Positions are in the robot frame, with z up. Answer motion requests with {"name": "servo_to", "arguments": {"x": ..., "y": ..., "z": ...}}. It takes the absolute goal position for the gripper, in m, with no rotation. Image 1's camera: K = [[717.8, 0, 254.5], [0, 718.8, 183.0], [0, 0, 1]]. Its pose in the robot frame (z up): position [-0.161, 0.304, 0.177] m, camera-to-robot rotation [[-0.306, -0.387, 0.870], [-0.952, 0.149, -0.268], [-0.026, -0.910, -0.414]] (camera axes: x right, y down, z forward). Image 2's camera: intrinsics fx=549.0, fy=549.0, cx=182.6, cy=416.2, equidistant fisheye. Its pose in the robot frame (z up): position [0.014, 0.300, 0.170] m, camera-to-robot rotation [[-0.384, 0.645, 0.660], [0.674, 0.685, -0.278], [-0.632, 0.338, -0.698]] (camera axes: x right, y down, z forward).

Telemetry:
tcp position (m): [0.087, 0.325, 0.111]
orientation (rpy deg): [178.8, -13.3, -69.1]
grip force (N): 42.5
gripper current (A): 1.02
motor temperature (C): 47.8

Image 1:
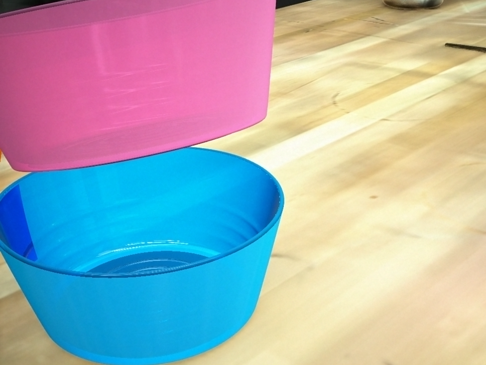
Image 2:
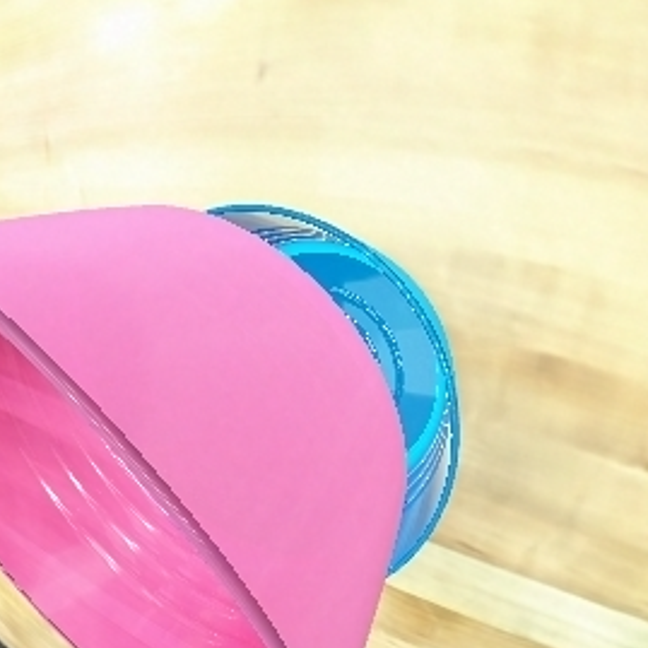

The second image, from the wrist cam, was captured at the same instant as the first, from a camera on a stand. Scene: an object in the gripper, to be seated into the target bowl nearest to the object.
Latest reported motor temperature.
47.8 C
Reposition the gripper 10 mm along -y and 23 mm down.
{"name": "servo_to", "arguments": {"x": 0.087, "y": 0.315, "z": 0.088}}
